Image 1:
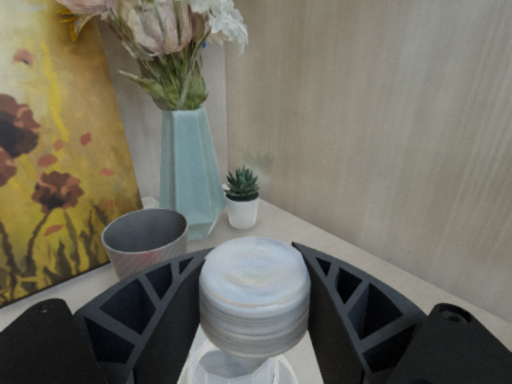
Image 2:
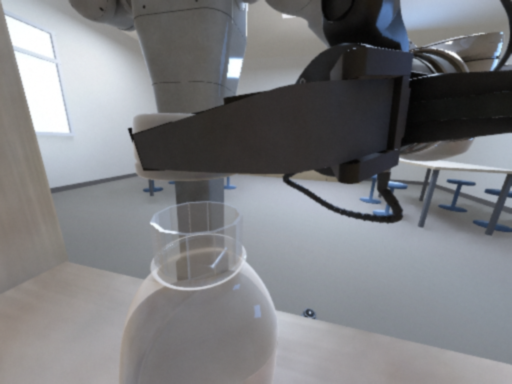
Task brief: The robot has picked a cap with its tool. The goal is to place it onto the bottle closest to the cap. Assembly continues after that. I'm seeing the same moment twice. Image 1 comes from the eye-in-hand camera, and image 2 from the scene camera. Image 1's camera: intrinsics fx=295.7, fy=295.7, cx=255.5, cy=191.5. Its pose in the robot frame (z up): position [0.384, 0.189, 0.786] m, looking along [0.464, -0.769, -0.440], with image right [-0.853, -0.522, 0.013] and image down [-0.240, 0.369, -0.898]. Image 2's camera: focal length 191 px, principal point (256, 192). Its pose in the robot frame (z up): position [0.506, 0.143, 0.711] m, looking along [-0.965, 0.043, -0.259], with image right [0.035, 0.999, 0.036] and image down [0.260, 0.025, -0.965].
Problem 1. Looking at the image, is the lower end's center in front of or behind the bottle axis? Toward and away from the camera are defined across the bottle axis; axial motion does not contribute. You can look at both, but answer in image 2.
Behind

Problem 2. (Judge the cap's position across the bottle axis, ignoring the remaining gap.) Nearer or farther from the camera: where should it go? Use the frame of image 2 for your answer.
nearer

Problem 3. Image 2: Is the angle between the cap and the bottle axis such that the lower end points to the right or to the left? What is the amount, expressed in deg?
1° right

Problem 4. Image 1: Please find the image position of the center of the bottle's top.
(233, 338)

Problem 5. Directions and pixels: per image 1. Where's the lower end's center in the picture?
(254, 309)

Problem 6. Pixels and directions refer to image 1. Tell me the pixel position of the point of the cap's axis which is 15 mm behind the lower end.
(255, 278)

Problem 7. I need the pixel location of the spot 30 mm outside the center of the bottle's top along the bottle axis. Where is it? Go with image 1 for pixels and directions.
(231, 280)

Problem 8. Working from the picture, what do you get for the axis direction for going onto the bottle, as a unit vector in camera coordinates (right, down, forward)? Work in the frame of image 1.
[-0.01, 0.90, 0.44]

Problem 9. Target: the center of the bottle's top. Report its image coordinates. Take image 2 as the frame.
(199, 214)

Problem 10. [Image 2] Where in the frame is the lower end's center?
(193, 170)

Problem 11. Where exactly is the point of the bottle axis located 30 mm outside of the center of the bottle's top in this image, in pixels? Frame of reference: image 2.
(196, 137)

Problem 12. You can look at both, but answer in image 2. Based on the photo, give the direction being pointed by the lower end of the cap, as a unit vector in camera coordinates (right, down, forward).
[-0.02, 0.96, 0.27]

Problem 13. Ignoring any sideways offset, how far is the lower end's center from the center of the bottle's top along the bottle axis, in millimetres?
16.6 mm

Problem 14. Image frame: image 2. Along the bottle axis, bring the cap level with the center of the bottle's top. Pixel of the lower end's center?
(195, 207)

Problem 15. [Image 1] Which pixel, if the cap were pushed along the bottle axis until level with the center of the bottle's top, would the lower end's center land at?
(254, 339)

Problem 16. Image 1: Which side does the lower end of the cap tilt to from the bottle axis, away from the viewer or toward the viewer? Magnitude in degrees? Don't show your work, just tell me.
1° toward

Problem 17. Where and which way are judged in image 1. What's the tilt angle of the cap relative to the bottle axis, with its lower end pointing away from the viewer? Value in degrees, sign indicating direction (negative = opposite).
-1
